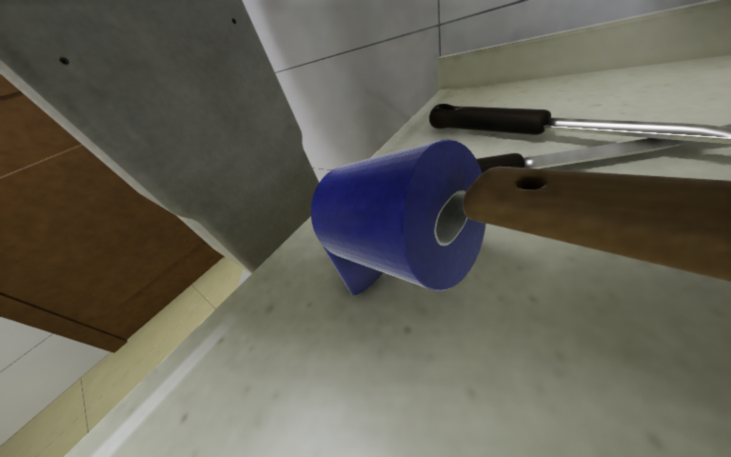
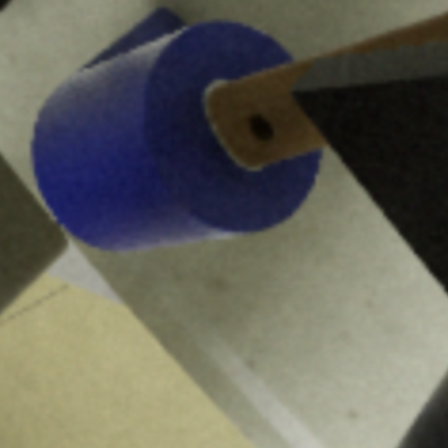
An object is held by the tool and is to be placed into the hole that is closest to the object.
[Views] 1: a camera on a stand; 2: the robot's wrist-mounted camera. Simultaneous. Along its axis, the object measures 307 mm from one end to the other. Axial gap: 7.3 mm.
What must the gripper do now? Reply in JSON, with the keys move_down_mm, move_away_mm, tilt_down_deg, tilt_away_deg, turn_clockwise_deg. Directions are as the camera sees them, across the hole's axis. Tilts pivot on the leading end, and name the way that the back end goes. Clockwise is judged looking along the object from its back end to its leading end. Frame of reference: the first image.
{"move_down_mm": 8.8, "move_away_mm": 2.9, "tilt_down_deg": -11, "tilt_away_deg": -4, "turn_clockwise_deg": 0}
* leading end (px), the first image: (471, 190)
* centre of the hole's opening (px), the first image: (453, 217)
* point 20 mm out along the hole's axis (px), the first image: (520, 220)
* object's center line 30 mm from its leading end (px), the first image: (612, 211)
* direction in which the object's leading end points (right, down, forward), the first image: [-0.65, -0.27, 0.71]
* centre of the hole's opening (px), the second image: (238, 125)
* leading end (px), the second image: (225, 130)
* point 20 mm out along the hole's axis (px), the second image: (288, 110)
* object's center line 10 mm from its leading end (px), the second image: (256, 120)
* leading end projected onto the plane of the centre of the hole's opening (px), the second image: (207, 135)
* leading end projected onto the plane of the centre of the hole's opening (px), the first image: (450, 191)
